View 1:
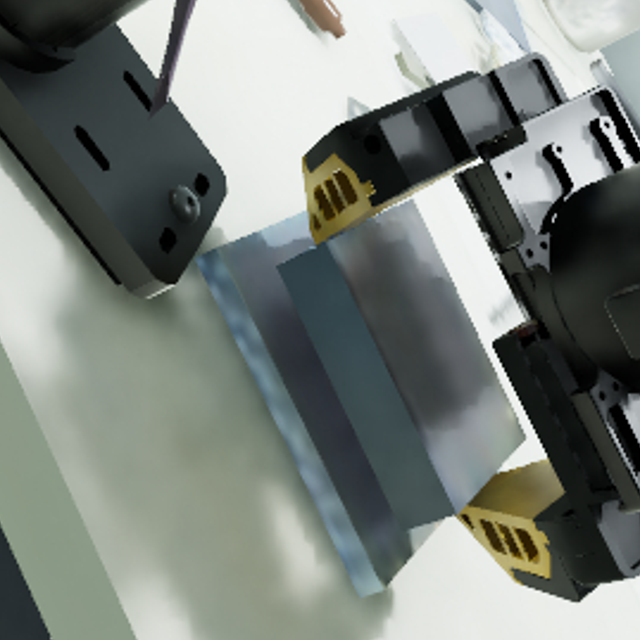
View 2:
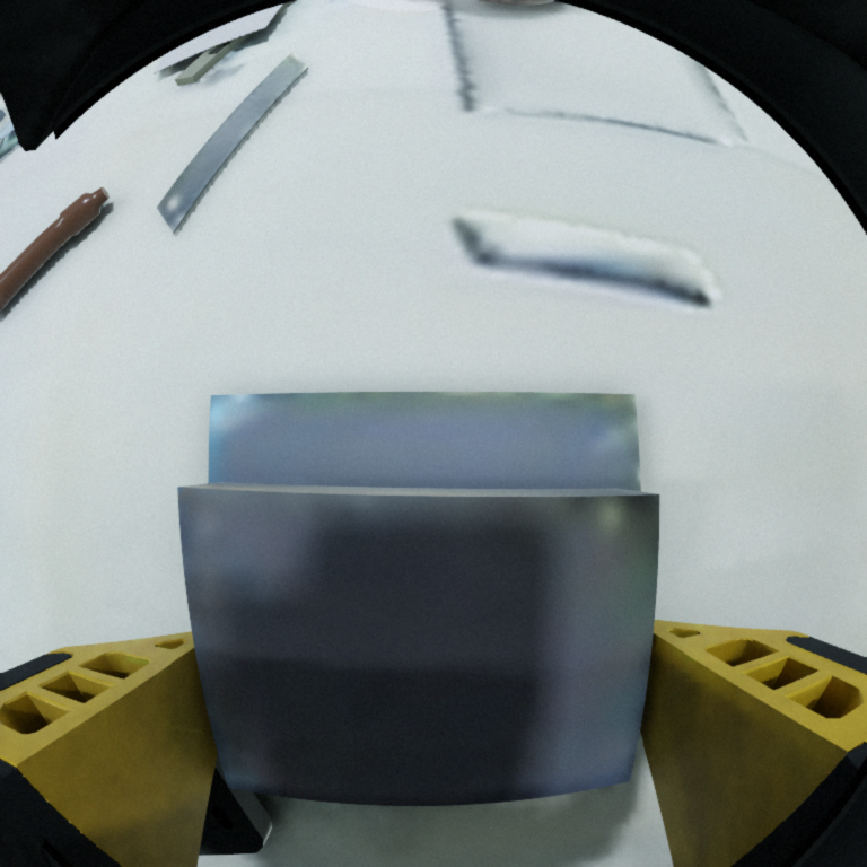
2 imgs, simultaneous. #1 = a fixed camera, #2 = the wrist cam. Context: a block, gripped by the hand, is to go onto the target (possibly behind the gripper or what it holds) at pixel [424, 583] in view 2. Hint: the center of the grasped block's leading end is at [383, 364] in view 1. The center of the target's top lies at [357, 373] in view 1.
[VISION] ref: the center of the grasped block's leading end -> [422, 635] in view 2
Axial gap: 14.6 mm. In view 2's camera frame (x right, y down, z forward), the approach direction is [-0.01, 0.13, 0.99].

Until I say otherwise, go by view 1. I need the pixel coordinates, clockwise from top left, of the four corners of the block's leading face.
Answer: [273, 261], [366, 219], [481, 455], [402, 531]
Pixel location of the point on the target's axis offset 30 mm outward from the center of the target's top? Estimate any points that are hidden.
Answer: [432, 341]
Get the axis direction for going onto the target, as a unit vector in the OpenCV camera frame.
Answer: [-0.77, 0.41, 0.49]
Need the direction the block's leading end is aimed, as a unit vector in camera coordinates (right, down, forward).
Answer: [-0.74, 0.39, 0.55]
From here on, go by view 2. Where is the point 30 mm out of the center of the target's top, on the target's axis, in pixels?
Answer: [423, 615]
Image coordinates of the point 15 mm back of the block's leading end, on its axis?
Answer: [423, 664]
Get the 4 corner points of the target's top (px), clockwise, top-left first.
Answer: [210, 394], [635, 389], [629, 727], [226, 732]
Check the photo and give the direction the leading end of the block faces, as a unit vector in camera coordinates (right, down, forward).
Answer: [-0.02, 0.05, 1.00]
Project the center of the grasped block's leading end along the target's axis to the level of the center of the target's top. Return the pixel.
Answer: [423, 618]
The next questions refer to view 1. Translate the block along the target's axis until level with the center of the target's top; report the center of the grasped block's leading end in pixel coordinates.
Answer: [347, 379]
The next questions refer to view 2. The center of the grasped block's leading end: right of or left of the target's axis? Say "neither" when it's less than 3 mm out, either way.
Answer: neither
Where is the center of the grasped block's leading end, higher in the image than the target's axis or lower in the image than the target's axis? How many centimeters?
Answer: Lower, 0.9 cm
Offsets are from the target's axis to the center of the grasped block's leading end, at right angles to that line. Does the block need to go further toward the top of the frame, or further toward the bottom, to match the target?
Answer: Further toward the top
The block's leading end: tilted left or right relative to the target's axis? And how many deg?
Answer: Left, 1 deg
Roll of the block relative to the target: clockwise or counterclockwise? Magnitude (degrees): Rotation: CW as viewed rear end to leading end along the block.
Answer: 0 deg
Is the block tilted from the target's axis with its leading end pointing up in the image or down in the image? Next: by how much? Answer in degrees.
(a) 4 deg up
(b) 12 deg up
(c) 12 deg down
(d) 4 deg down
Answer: a
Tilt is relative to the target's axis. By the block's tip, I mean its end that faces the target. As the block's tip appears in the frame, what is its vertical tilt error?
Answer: Tip tilted up
